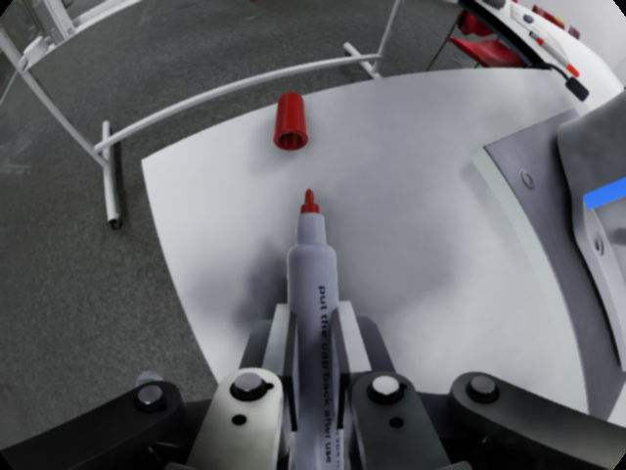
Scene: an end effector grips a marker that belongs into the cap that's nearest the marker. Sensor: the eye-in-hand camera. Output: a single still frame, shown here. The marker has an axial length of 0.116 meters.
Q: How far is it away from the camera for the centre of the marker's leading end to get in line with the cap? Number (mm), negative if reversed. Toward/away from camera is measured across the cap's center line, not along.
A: 6.7

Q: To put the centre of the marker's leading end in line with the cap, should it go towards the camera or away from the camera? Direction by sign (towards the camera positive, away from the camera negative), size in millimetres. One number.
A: -6.7
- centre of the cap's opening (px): [290, 141]
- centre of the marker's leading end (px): [309, 187]
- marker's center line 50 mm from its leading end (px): [313, 323]
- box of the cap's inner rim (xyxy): [278, 133, 303, 148]
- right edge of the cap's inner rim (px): [303, 140]
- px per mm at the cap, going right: 2.2
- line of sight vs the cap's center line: 52 degrees
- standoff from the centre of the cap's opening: 28.3 mm
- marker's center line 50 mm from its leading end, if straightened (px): [315, 323]
